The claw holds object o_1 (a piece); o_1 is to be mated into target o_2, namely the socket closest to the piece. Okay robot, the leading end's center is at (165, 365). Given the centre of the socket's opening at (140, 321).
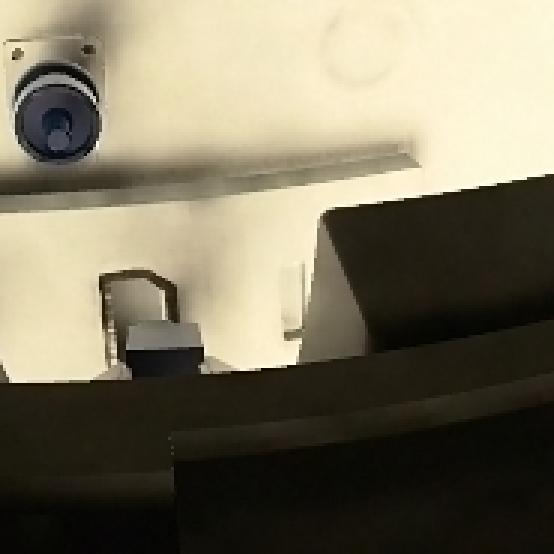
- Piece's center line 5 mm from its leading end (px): (165, 373)
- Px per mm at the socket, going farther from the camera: 4.6
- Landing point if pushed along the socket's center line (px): (160, 344)
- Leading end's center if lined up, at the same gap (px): (144, 341)
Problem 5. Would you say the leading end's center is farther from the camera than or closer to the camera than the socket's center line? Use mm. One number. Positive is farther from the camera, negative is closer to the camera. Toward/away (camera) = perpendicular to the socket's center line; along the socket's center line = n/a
5.9
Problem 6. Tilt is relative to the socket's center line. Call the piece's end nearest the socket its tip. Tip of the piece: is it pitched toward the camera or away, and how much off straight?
Away, 15°
